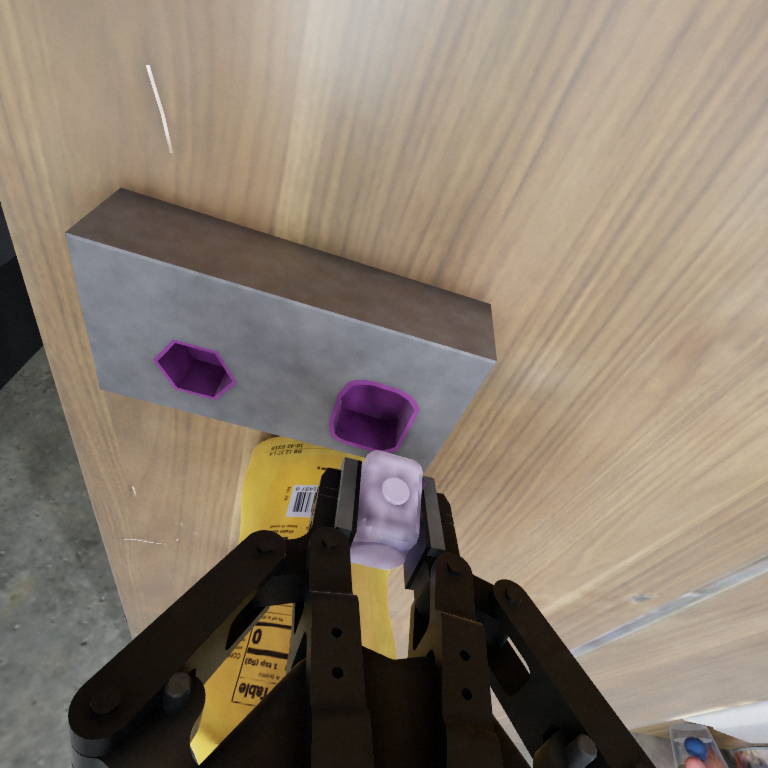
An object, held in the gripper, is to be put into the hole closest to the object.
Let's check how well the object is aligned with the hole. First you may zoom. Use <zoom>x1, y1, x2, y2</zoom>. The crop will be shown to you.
<zoom>260, 370, 530, 640</zoom>
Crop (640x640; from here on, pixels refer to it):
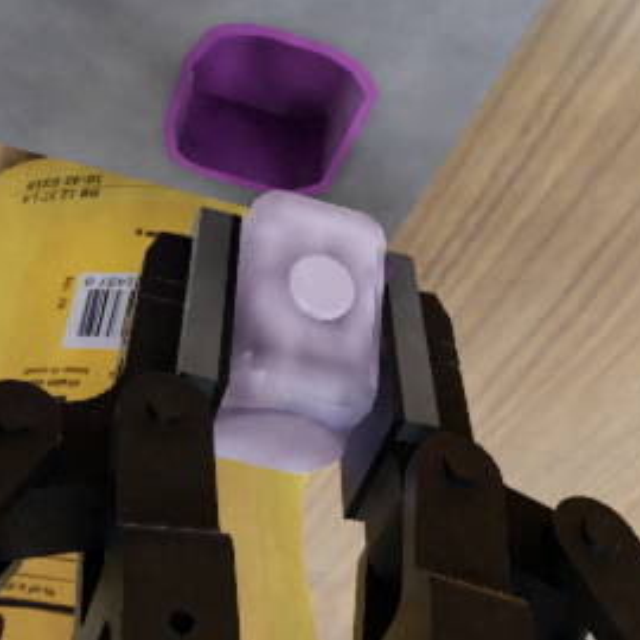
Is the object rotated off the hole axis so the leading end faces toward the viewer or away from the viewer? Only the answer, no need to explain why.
Toward
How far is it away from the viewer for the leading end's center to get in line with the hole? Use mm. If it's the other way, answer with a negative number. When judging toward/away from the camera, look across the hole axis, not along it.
-1.9
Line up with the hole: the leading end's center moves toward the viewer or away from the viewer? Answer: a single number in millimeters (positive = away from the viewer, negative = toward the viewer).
-1.9
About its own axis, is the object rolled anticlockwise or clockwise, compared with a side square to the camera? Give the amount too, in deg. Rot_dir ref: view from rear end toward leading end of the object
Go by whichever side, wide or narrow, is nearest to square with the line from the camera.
Clockwise, 14°
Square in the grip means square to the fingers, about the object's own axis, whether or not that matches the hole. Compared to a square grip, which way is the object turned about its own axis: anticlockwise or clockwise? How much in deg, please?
Clockwise, 1°
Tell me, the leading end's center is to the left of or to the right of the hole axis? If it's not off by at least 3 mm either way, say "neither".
Right
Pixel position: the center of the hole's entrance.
[264, 116]
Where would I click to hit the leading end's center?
[298, 241]
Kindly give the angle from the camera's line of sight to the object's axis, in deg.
59°
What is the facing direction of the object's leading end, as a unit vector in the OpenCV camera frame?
[0.10, -0.74, 0.66]
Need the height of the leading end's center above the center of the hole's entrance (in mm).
24.3 mm
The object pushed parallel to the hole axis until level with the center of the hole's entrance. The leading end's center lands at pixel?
[311, 129]
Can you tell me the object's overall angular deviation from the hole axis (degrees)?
4°
